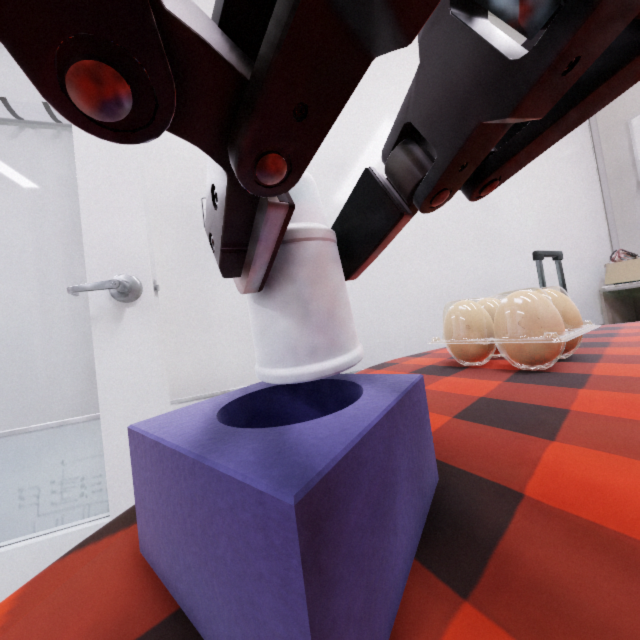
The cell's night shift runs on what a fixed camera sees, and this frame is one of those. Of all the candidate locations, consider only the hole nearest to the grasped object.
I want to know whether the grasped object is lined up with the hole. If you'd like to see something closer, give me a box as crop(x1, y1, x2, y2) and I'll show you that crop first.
crop(160, 180, 430, 450)
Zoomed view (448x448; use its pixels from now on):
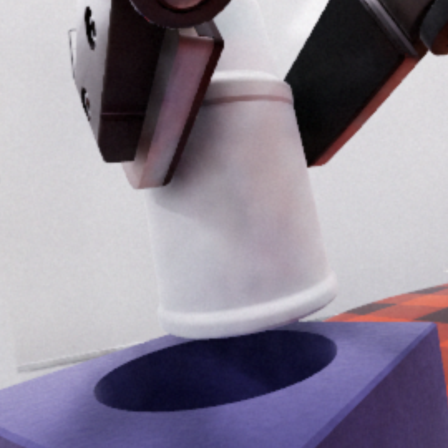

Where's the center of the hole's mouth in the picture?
(220, 359)

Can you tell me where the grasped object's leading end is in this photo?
(250, 303)

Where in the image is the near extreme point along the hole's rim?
(217, 406)

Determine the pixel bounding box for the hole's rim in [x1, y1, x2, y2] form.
[93, 330, 336, 412]

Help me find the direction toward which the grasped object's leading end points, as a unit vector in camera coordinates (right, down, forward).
[0.18, 0.98, 0.10]

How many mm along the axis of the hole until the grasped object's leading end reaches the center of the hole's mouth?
7.5 mm

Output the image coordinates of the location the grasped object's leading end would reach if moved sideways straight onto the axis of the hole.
(215, 321)

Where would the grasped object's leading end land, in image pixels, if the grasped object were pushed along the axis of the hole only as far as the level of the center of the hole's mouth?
(254, 334)

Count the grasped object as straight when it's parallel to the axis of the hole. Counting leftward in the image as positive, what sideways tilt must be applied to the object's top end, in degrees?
-3°

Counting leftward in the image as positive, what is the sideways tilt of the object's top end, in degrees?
3°

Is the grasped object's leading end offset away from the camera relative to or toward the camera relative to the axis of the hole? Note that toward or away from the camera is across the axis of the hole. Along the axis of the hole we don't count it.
Away

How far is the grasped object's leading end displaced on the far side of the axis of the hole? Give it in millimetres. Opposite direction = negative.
17.5

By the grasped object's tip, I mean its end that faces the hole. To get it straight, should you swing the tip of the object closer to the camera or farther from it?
closer

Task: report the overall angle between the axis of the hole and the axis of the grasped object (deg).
8°
